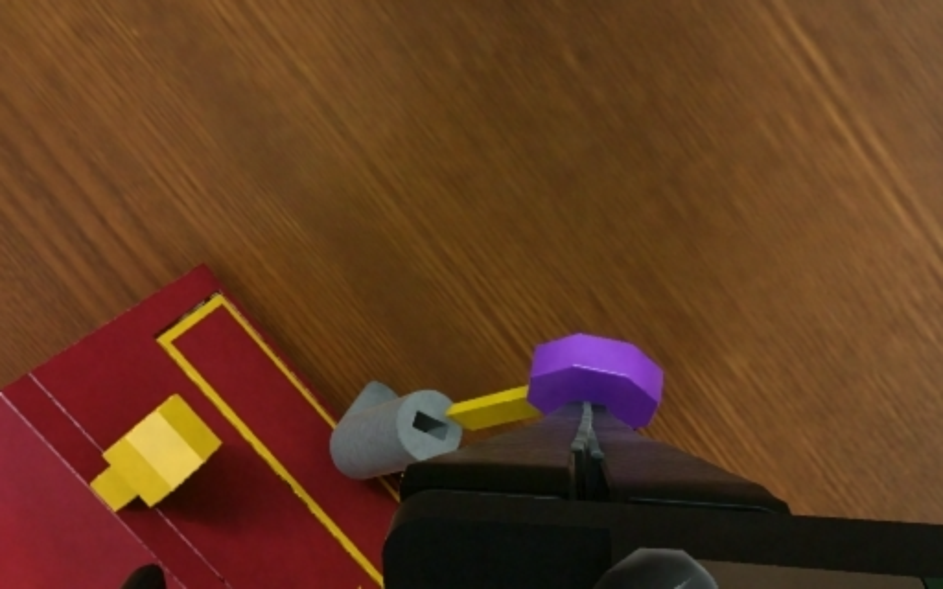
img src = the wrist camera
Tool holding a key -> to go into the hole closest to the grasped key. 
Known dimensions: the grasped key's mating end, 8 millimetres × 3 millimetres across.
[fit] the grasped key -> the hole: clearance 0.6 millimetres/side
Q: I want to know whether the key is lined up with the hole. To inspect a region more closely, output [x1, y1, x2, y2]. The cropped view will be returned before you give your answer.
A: [360, 340, 550, 530]
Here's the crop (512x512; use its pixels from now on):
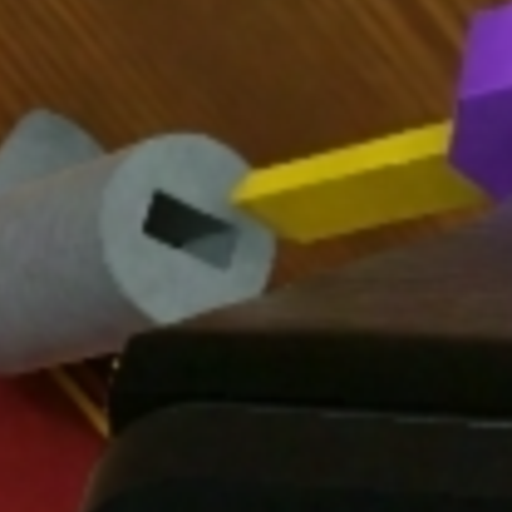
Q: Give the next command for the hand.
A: Swing the key's back end 14 deg nearer to the camera, pivoting on its leading end. Move the key 5.5 mm nearer to the camera. Then slide it straight in.
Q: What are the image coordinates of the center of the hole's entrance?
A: (191, 230)
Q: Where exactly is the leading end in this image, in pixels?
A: (254, 213)
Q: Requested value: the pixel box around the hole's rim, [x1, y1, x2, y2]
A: [140, 188, 240, 273]
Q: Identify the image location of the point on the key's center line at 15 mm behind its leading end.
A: (380, 182)
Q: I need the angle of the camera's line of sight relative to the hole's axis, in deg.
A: 31 deg
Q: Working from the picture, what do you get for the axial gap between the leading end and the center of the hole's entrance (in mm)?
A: 1.9 mm
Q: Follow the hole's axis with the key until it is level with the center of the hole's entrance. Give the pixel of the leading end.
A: (243, 216)
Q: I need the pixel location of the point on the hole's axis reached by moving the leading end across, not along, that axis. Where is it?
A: (202, 227)
